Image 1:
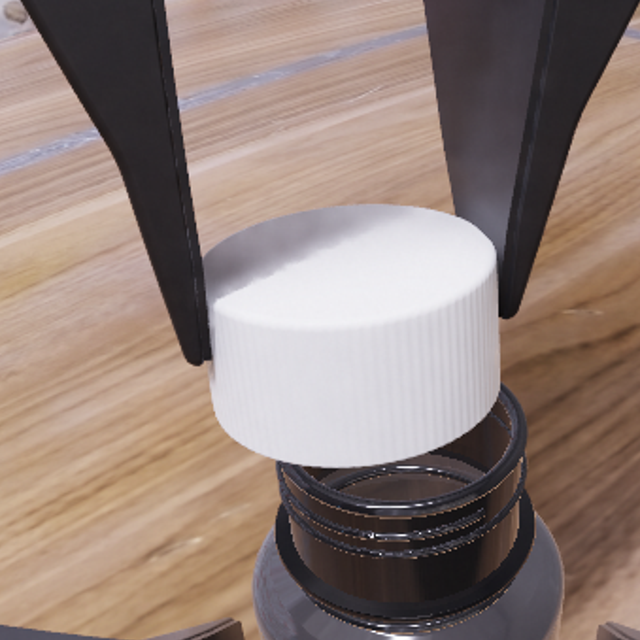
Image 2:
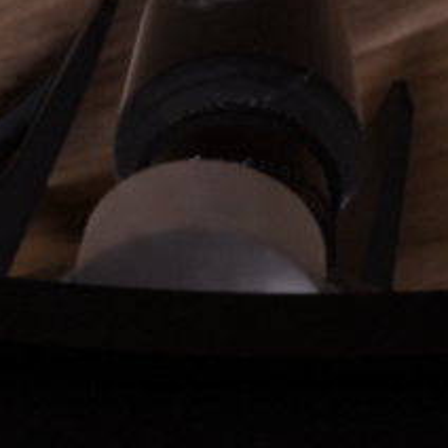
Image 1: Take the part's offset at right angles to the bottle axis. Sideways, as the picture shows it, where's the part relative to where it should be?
Too far left

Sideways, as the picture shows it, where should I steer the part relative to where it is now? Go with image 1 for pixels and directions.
Further right

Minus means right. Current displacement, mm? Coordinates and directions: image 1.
5 mm

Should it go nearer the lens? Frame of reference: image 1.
Yes

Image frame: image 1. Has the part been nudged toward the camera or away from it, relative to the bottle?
Away from it

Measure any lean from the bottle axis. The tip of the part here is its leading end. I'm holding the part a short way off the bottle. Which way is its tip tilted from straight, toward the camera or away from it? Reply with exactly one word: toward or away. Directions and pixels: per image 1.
toward

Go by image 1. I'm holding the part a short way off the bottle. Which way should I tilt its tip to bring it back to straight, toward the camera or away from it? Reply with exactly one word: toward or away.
away
